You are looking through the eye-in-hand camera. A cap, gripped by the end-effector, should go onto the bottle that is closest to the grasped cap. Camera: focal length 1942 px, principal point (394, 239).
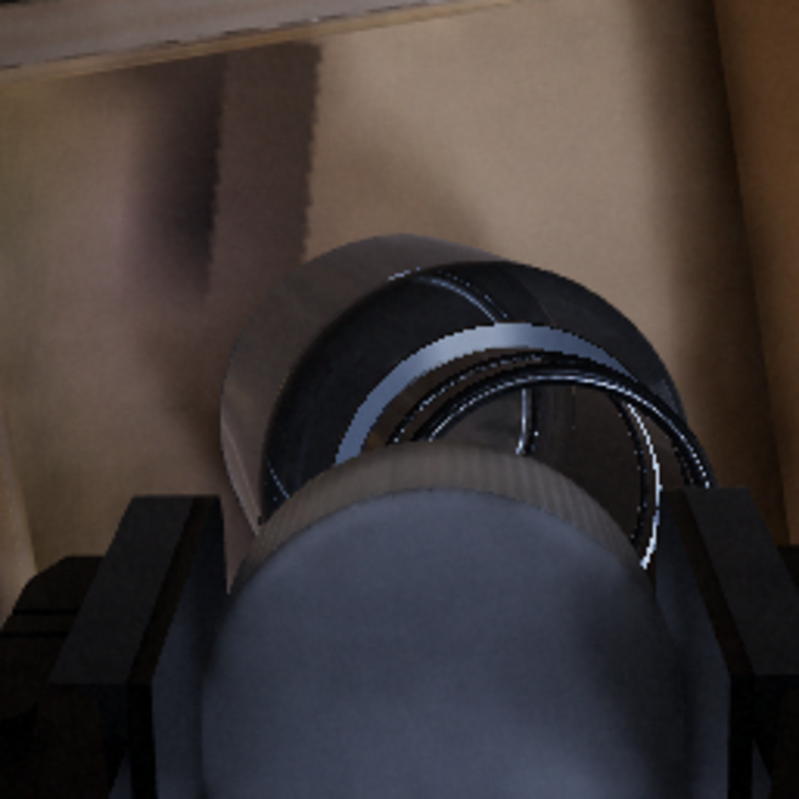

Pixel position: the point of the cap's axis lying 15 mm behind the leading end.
(441, 717)

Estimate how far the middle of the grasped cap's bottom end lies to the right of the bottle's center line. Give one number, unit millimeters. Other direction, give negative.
-13.0

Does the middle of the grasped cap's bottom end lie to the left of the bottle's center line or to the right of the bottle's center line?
Left

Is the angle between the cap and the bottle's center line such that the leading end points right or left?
Right

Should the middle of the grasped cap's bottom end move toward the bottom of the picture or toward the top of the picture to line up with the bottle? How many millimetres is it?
Up, 6.3 mm

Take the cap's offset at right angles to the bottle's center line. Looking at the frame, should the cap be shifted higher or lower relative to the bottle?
Higher

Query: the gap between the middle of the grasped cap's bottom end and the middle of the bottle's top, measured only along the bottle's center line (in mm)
12.1 mm

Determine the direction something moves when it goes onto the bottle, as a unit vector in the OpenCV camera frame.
[-0.18, -0.06, 0.98]

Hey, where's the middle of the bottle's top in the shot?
(555, 543)

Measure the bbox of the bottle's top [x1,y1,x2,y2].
[374, 363, 728, 723]

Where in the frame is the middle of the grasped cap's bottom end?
(441, 657)

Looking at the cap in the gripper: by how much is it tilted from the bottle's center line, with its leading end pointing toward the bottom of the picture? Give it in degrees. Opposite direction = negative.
-1

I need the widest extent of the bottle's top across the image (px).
364 px

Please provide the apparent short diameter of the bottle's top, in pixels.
343 px

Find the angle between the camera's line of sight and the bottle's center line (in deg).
20°

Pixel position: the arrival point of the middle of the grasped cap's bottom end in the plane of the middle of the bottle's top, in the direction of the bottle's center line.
(413, 619)

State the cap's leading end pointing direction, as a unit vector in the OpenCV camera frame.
[0.02, -0.09, 1.00]
